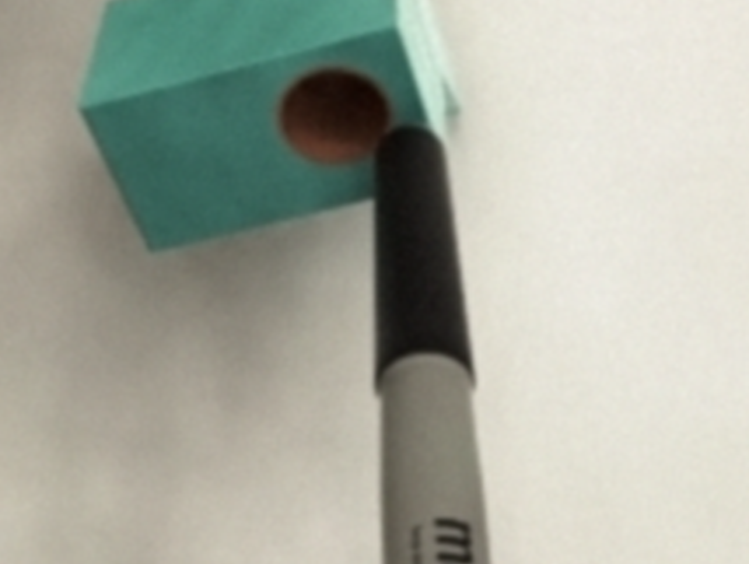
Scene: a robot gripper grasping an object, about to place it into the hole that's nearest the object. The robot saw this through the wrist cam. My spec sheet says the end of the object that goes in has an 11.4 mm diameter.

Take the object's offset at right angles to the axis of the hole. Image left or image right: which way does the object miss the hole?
Image right
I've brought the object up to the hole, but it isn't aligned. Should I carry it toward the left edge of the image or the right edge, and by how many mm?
The left edge, 11 mm
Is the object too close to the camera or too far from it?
Too far
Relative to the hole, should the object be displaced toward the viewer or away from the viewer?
Toward the viewer
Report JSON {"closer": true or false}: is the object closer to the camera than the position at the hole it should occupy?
{"closer": false}
